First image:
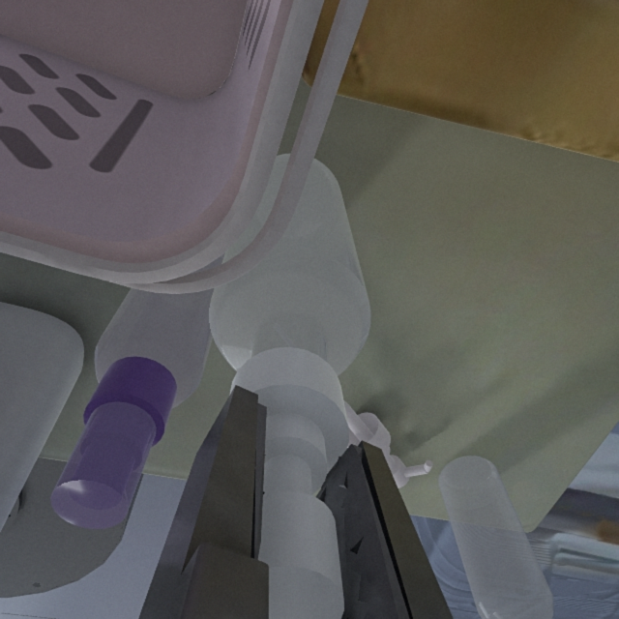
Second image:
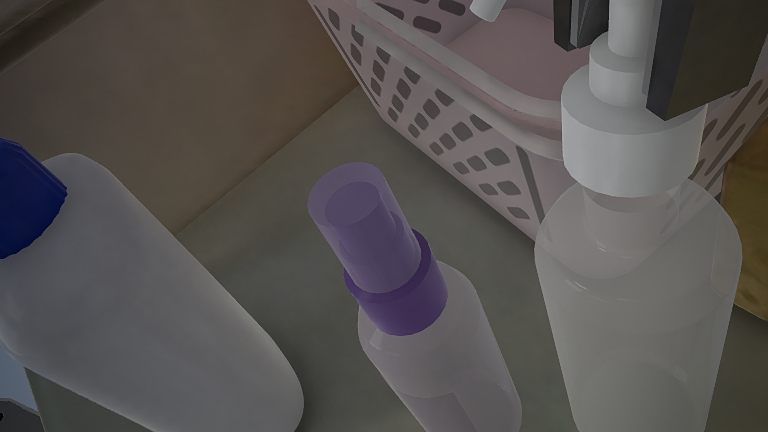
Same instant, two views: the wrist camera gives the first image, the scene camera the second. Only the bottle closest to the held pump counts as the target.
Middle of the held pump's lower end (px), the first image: (286, 395)
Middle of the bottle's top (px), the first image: (289, 347)
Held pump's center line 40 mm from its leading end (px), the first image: (278, 547)
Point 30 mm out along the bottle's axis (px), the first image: (288, 431)
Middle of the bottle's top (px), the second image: (631, 215)
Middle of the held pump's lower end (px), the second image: (628, 154)
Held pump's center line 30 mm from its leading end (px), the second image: (631, 19)
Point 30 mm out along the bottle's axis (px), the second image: (628, 118)
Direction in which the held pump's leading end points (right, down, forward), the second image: [0.26, 0.67, 0.69]
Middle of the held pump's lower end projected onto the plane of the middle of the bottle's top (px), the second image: (629, 212)
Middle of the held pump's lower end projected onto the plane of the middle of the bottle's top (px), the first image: (287, 346)
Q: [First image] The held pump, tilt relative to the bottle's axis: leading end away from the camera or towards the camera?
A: Away
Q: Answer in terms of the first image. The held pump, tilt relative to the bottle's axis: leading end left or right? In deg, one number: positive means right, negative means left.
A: 1
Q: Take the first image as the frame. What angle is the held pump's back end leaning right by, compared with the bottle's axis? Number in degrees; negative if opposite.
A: -1
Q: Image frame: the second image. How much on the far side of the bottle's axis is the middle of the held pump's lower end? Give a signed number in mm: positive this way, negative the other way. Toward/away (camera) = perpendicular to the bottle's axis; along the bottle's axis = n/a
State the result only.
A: 0.7
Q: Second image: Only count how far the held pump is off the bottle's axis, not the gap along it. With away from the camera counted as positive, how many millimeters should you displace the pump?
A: -0.7 mm
